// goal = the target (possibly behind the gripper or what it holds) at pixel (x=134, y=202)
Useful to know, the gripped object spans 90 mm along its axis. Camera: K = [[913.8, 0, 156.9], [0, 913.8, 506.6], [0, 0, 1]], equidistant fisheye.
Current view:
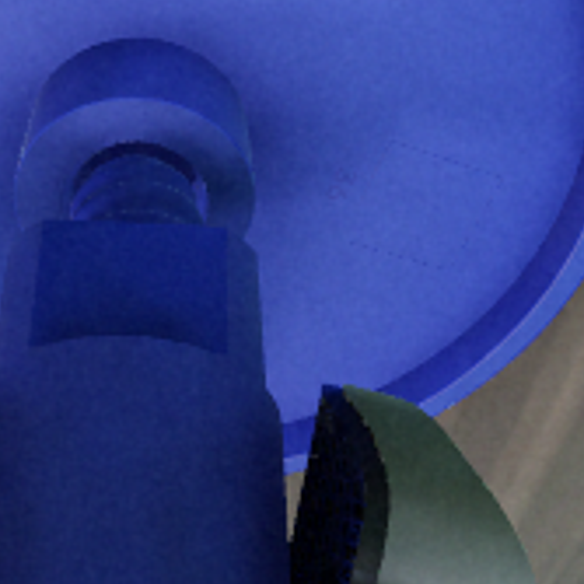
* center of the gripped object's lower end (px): (137, 190)
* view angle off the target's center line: 34°
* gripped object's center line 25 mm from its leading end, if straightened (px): (131, 281)
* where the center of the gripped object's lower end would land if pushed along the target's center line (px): (138, 174)

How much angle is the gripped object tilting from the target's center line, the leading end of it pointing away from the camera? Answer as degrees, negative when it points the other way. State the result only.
-9

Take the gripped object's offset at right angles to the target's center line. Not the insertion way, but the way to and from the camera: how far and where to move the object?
6.0 mm farther from the camera
